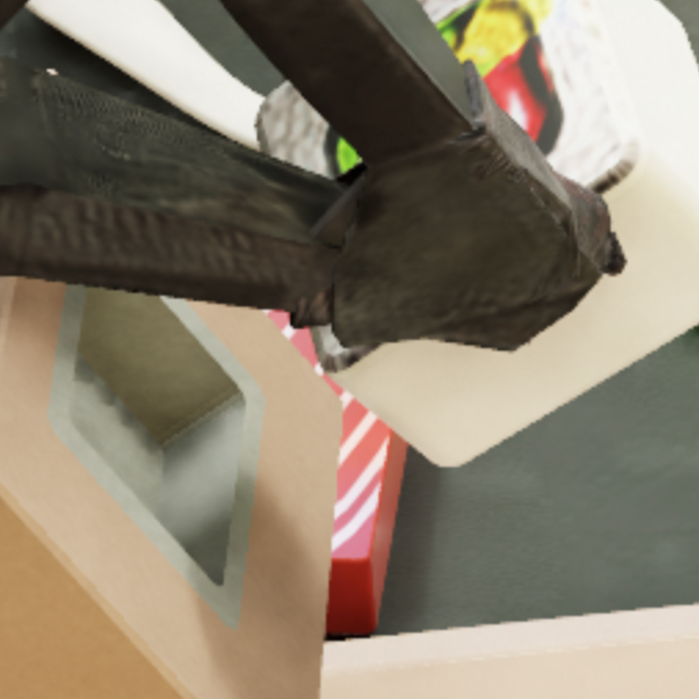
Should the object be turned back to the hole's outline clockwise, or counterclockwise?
clockwise

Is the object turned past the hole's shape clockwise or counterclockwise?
counterclockwise

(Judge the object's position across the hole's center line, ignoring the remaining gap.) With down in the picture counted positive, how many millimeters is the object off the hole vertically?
0.8 mm

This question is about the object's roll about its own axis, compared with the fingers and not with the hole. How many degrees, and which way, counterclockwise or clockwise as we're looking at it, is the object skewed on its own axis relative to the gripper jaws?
10 degrees counterclockwise

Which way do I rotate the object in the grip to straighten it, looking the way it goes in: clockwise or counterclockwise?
clockwise

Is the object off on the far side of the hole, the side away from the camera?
No

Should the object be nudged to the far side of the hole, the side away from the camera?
Yes

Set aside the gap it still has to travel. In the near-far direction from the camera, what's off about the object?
It's too near the camera.
